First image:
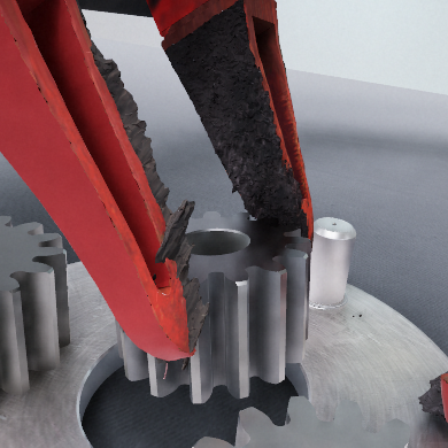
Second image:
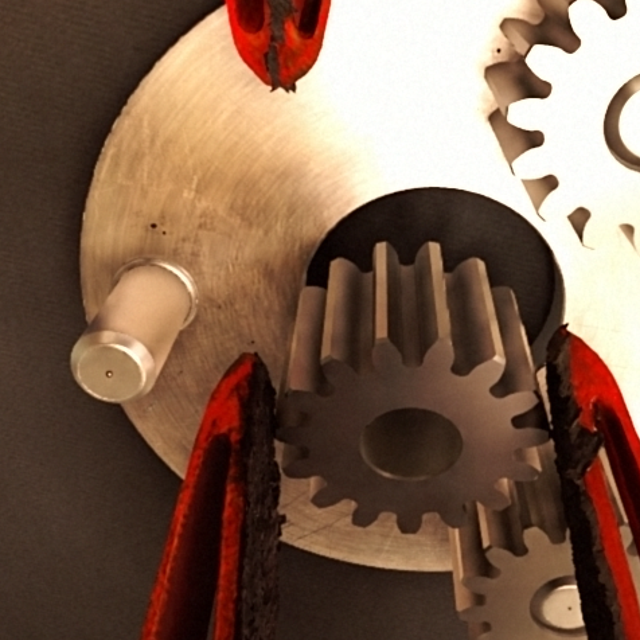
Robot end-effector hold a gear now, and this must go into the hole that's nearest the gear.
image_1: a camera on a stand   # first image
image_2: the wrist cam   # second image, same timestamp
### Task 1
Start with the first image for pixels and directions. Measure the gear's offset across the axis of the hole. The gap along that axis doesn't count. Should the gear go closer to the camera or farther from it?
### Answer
Closer
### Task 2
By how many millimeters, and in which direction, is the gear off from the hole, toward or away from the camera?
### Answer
4.4 mm away from the camera
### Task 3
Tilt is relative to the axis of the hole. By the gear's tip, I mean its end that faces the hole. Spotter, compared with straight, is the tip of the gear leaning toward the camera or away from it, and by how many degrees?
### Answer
Toward the camera, 4°
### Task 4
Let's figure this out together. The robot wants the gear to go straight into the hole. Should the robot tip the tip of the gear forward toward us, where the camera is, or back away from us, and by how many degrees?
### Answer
Back away from us, 4 degrees.
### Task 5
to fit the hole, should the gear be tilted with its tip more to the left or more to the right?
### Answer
left
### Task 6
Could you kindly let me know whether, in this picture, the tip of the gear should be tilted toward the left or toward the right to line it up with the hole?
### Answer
The tip should be tilted toward the left.
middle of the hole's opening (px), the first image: [201, 384]
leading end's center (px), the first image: [217, 341]
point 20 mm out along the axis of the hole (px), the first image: [206, 311]
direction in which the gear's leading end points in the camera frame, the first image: [-0.03, 0.95, 0.32]
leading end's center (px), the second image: [405, 336]
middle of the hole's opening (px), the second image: [431, 309]
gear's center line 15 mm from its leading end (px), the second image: [408, 396]
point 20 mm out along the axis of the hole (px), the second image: [438, 371]
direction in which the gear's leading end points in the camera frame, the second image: [0.03, -0.48, 0.88]
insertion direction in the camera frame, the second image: [0.04, -0.36, 0.93]
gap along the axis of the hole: 8.9 mm
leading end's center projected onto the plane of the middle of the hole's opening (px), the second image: [404, 310]
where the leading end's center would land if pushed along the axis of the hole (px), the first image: [214, 371]
